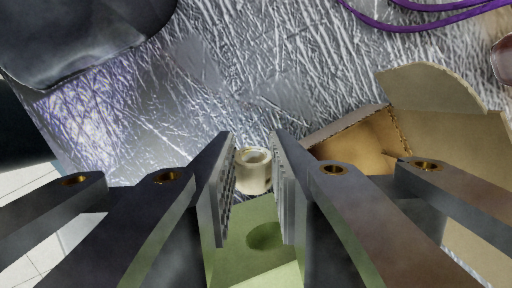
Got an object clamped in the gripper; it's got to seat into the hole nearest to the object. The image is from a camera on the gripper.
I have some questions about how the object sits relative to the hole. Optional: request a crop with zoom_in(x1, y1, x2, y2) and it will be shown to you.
zoom_in(180, 120, 320, 260)
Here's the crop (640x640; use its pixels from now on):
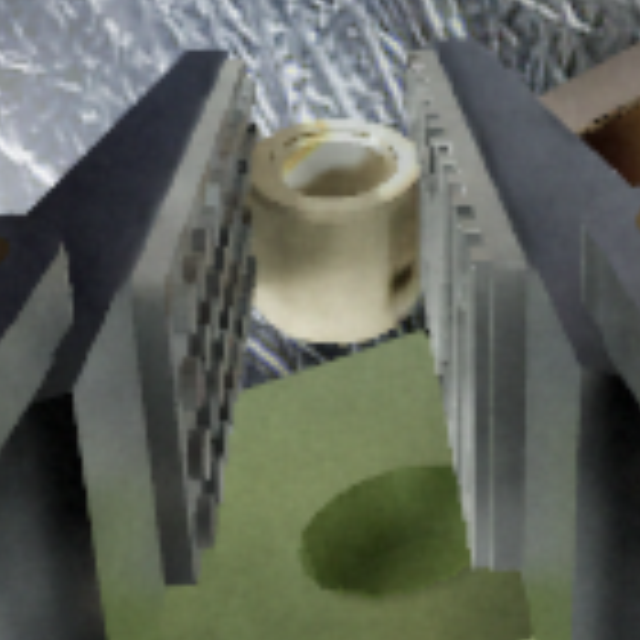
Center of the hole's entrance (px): (400, 524)
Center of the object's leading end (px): (337, 287)
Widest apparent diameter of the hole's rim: 212 px
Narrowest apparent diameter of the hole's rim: 122 px
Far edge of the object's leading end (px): (329, 235)
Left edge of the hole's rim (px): (298, 555)
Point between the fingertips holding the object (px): (334, 153)
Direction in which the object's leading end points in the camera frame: [0.02, 0.87, 0.49]
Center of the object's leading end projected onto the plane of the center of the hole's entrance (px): (395, 500)
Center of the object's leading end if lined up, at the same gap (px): (339, 302)
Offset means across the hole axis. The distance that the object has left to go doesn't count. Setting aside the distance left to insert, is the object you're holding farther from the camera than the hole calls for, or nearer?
Farther
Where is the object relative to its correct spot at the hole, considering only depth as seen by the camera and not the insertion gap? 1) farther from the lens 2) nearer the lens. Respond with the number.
1
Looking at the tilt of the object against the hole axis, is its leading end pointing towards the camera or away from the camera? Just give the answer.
Away
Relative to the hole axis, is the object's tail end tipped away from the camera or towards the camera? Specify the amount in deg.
22 deg towards
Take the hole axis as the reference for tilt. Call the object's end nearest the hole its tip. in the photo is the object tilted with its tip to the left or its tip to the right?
left
